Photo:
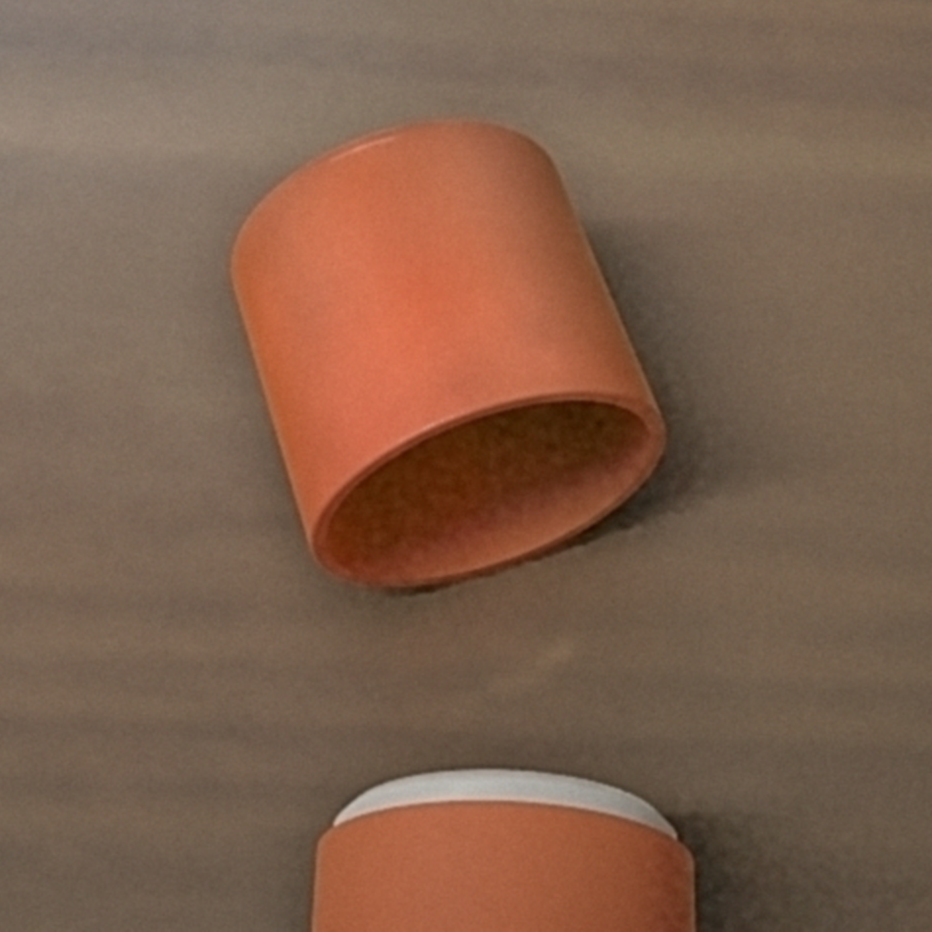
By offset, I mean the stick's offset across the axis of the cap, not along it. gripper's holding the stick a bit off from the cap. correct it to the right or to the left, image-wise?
to the right
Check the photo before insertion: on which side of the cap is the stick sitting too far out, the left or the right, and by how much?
The left, 6.4 mm
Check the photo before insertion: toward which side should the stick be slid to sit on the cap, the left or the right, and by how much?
The right, 6.4 mm
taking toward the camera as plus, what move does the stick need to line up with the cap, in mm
-1.1 mm
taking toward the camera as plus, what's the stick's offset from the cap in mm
+1.1 mm
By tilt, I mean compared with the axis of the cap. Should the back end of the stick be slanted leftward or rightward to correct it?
It should be slanted rightward.
